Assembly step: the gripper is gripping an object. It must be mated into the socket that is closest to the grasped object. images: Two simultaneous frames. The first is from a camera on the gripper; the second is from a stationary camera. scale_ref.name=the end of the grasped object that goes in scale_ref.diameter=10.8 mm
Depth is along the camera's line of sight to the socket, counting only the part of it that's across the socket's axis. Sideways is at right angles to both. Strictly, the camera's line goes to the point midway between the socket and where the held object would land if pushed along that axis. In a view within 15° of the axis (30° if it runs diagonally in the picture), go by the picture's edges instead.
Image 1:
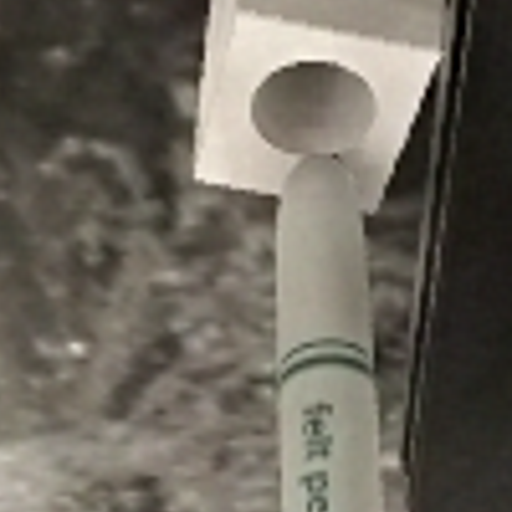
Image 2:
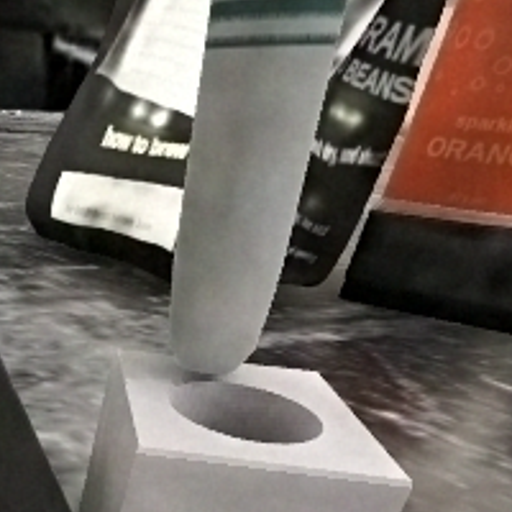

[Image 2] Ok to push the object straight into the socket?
No. Swing the object's rear end 5.1° right, pivoting on its leading end. Shift the object 4.8 mm right and 6.9 mm to the near side. Then push it straight in.
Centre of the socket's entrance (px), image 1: (313, 110)
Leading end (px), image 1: (317, 169)
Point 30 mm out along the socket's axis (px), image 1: (299, 310)
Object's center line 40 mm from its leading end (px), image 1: (330, 443)
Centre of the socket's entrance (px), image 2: (243, 410)
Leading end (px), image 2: (206, 369)
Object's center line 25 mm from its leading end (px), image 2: (256, 109)
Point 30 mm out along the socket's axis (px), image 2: (360, 61)
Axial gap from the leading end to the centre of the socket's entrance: 1.0 mm
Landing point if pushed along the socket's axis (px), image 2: (203, 378)
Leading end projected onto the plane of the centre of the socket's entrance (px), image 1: (317, 163)
